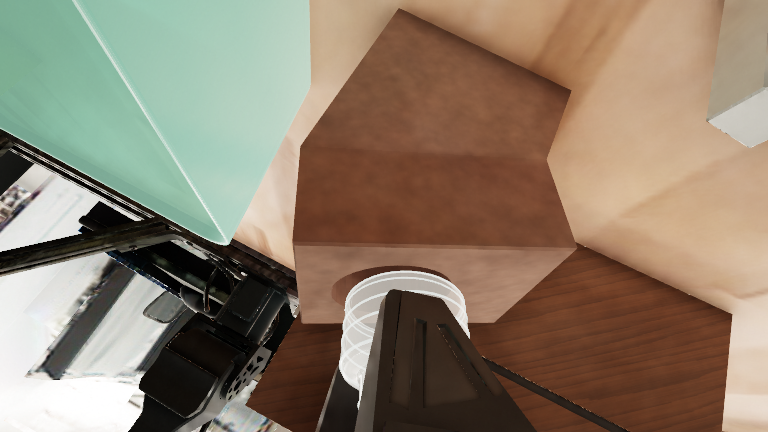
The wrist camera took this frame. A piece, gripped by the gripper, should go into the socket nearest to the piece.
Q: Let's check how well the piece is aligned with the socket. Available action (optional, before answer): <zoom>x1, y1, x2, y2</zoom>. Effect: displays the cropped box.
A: <zoom>270, 100, 550, 380</zoom>
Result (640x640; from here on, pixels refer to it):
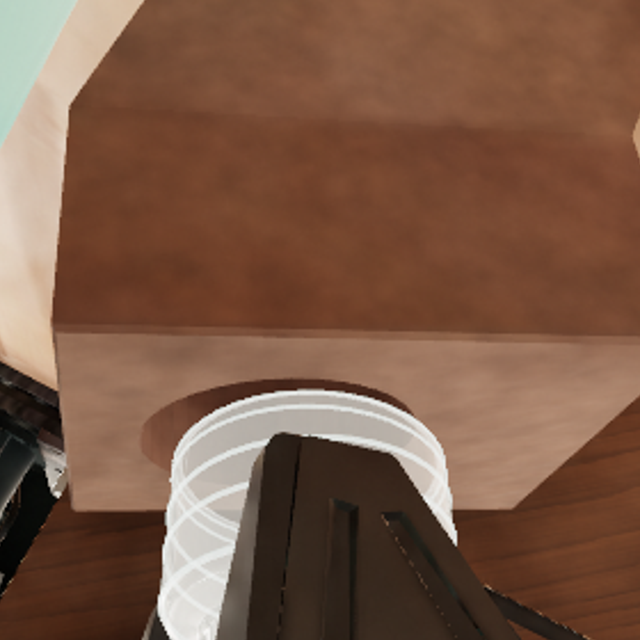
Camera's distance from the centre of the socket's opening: 9.8 cm
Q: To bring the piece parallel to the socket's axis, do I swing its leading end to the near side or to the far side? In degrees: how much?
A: Near side, 13°
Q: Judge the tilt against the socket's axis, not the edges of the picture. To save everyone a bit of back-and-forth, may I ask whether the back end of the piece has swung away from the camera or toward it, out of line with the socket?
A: Toward
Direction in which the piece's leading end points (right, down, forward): [0.03, -0.70, 0.71]
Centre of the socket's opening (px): (277, 439)
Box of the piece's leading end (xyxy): [172, 388, 445, 539]
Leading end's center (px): (308, 472)
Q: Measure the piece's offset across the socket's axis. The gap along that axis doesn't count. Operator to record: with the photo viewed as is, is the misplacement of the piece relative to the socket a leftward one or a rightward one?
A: Rightward
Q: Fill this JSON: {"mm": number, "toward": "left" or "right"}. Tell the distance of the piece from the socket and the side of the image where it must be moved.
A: {"mm": 3.0, "toward": "left"}
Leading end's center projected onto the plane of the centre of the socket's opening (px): (305, 436)
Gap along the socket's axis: 3.9 mm
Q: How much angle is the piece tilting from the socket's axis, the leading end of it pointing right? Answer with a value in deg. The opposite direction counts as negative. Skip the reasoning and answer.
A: +3
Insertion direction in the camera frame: [-0.05, -0.84, 0.54]
